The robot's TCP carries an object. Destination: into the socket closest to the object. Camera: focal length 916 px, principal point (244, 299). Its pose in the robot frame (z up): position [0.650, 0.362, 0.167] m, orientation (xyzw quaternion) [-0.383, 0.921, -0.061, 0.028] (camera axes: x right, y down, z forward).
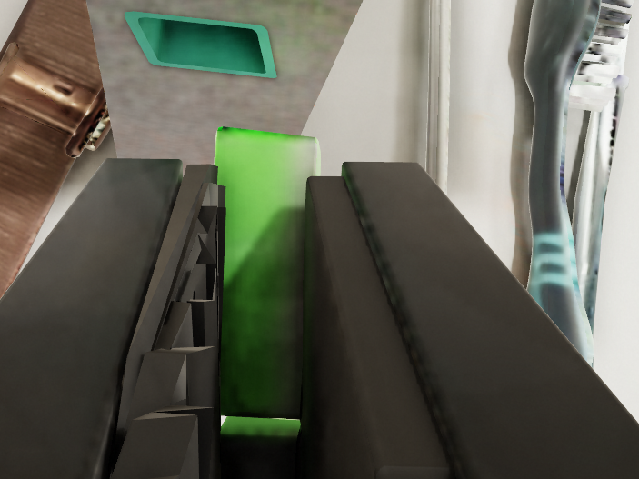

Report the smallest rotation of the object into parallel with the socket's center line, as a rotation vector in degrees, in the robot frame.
[3, 2, -2]

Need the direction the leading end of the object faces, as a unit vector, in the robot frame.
[0.67, -0.74, 0.07]

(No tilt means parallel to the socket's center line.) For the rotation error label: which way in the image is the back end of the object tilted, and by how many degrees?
Right, 2°

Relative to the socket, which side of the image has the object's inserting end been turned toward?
Left

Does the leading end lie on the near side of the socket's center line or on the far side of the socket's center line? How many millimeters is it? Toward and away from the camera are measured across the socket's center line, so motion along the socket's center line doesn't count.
0 mm

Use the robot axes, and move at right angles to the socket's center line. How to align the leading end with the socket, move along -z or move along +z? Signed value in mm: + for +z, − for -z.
1

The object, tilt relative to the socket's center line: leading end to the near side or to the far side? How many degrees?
Near side, 4 degrees
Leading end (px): (271, 134)
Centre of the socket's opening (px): (205, 46)
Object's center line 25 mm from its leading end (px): (258, 411)
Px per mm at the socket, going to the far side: 4.4
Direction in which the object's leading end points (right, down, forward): [0.05, -1.00, 0.07]
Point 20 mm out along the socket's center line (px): (187, 262)
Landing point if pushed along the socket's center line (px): (277, 54)
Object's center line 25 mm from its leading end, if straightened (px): (251, 411)
